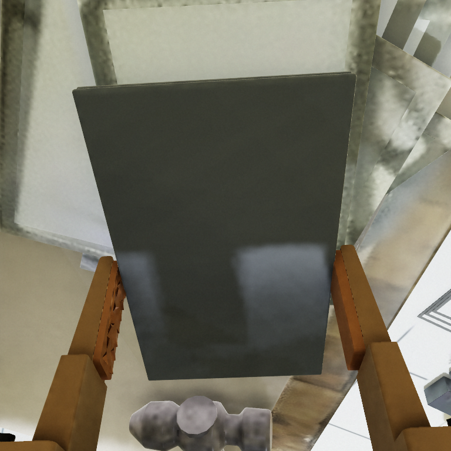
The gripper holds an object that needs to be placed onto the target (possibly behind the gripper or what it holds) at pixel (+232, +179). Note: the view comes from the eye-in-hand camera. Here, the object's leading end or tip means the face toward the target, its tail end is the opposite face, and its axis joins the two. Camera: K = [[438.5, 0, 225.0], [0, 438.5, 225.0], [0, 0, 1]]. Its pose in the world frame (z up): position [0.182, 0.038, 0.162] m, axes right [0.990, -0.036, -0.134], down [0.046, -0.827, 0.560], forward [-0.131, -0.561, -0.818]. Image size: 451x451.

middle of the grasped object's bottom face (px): (226, 260)
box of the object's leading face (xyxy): [74, 70, 354, 374]
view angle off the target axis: 29°
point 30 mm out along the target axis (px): (220, 229)
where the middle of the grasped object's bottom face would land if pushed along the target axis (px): (235, 217)
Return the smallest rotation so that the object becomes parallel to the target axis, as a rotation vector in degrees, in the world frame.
[-2, -8, 0]
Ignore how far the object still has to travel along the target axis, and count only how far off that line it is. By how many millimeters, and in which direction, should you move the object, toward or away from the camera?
14.9 mm toward the camera
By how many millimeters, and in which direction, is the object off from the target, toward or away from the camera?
14.9 mm away from the camera
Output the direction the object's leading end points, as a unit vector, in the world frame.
[-0.13, 0.03, -0.99]
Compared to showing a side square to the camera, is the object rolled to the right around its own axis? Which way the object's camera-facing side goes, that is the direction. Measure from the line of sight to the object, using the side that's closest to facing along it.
no
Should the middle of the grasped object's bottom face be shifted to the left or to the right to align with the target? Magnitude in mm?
3.8 mm left
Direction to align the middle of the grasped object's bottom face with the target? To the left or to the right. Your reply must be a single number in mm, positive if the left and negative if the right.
+3.8
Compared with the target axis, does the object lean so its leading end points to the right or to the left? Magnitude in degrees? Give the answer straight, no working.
8° left
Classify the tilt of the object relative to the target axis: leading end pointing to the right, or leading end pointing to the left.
left
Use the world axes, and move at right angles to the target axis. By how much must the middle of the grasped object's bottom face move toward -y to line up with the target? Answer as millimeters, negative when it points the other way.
-15.4
